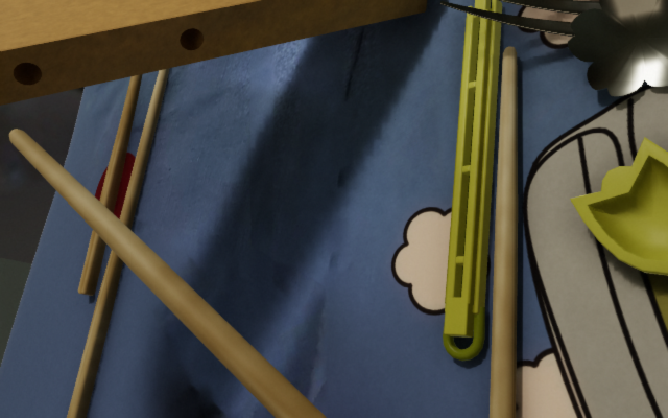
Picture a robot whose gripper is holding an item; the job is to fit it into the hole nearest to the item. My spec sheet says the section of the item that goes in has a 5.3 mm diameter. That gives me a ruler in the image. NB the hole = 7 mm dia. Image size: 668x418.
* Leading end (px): (14, 134)
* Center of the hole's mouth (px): (27, 73)
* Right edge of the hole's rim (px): (41, 73)
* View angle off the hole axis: 31 deg
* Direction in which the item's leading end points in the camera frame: [-0.73, -0.57, 0.38]
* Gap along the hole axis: 31 mm
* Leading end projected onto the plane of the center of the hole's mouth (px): (7, 66)
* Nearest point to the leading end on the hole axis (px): (38, 140)
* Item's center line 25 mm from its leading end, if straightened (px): (23, 203)

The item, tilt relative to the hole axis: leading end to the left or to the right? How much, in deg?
24 deg left

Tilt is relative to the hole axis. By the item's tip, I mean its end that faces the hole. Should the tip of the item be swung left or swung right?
It should be swung right.

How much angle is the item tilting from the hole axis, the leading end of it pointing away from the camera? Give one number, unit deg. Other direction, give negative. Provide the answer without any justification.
-1

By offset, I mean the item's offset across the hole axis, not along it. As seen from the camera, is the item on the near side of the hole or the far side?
near

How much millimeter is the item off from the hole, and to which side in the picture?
5 mm to the left

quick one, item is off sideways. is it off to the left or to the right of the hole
to the left
